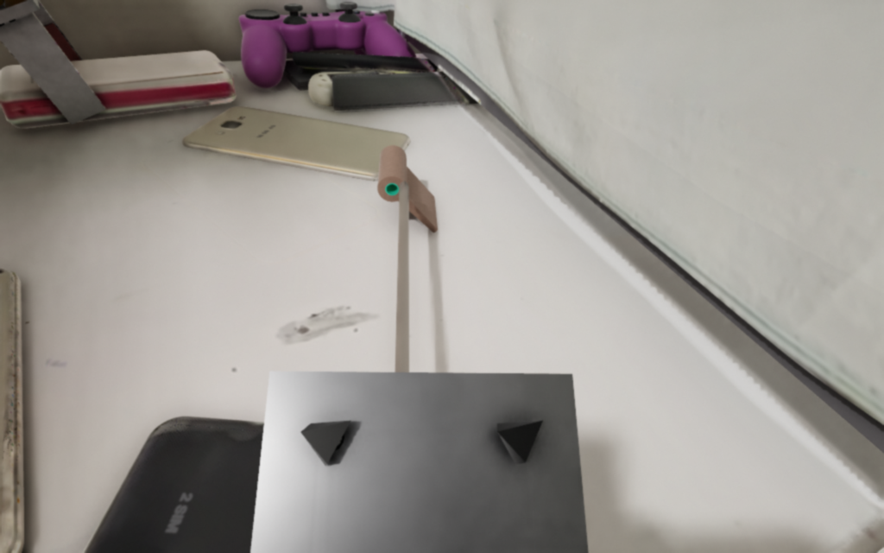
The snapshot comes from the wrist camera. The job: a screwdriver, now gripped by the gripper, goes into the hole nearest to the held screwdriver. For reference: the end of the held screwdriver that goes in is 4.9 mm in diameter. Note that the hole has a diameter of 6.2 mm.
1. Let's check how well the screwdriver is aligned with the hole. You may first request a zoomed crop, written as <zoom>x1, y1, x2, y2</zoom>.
<zoom>370, 130, 470, 230</zoom>
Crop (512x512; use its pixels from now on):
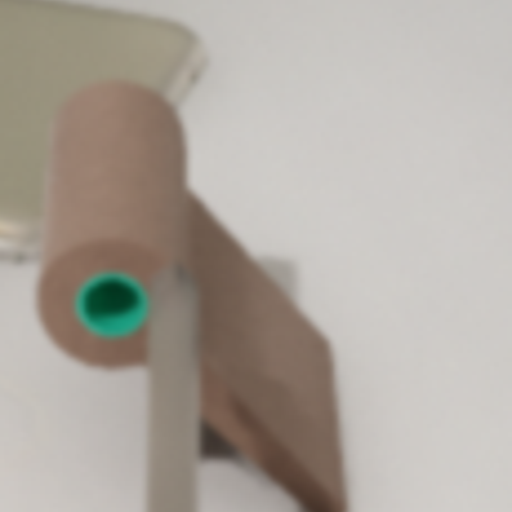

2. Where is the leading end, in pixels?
[174, 263]

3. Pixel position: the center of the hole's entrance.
[112, 305]

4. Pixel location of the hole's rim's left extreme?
[82, 304]

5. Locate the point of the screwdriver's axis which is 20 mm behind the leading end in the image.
[173, 360]

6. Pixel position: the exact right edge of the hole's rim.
[142, 306]

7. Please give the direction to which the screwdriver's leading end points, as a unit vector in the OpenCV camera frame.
[-0.05, -0.63, 0.77]

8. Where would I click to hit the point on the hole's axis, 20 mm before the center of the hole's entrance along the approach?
[109, 403]

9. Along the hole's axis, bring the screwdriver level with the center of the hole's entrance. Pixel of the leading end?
[174, 256]

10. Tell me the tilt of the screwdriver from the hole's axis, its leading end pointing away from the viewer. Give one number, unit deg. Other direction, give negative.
0

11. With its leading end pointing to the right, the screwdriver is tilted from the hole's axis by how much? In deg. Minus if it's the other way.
0

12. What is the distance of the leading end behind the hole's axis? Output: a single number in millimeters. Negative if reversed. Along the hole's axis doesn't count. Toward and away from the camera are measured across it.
-6.0

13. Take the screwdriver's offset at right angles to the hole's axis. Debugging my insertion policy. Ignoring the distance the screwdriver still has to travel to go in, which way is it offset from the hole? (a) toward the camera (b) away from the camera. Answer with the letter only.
a
